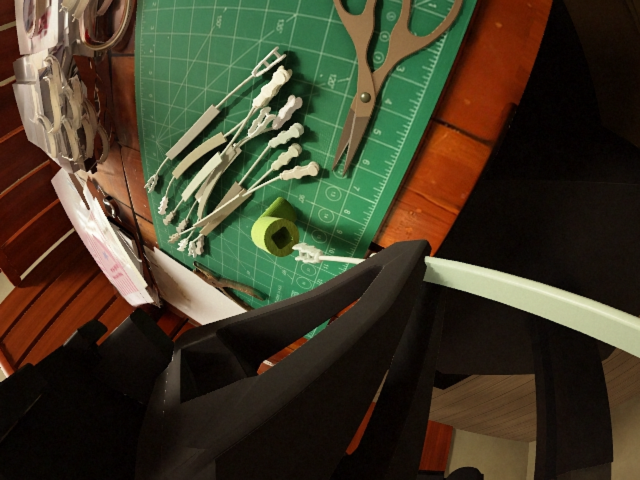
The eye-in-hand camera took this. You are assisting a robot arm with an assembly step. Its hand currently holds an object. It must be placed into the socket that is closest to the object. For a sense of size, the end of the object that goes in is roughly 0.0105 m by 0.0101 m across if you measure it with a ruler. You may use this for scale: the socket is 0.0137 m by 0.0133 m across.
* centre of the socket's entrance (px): (282, 238)
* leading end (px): (298, 251)
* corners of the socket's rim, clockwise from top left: (270, 236), (284, 225), (293, 239), (279, 250)
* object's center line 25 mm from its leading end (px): (315, 257)
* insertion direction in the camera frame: [-0.48, -0.13, 0.87]
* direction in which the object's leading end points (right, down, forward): [-0.45, -0.12, 0.89]
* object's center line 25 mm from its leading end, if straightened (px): (316, 257)
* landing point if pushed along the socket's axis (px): (285, 245)

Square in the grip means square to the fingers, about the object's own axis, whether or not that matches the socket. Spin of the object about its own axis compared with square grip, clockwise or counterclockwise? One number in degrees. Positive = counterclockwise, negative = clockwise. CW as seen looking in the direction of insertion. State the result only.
-24

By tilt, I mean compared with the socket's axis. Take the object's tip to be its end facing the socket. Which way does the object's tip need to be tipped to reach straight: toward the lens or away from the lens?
Toward the lens, by 2°.

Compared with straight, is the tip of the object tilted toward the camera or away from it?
The tip is tilted 2° away from the camera.

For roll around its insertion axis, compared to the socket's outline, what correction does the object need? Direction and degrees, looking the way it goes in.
Counterclockwise 22°

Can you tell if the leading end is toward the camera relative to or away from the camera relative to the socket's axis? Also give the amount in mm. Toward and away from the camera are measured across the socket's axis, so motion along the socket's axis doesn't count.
away, 4.4 mm

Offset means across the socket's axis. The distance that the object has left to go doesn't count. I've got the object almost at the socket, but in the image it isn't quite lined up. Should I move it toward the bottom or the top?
top

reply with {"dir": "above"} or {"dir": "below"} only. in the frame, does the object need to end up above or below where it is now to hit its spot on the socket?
{"dir": "above"}
